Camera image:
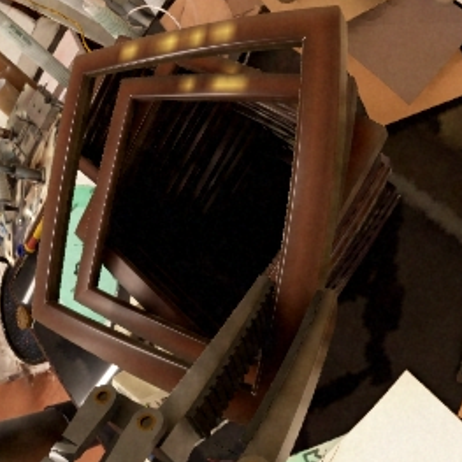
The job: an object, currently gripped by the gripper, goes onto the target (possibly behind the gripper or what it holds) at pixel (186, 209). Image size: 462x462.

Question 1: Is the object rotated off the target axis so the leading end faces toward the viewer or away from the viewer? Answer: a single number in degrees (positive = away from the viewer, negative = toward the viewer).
0
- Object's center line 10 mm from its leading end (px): (153, 196)

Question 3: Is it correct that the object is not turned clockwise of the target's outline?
Yes

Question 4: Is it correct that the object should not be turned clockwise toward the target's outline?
No

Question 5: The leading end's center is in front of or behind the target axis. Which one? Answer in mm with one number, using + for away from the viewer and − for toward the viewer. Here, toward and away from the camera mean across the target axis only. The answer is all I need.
-10.8

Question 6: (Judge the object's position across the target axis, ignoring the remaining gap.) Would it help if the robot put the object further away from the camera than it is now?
Yes
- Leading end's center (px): (165, 199)
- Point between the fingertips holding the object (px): (296, 305)
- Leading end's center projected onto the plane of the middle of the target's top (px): (202, 208)
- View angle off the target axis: 35°

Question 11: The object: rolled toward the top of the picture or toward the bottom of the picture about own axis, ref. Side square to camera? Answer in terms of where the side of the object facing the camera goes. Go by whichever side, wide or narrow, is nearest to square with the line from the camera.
Up
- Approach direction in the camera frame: [0.60, 0.12, 0.79]
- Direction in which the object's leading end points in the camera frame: [0.61, 0.11, 0.79]
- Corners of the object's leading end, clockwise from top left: (89, 63), (347, 21), (290, 426), (47, 316)
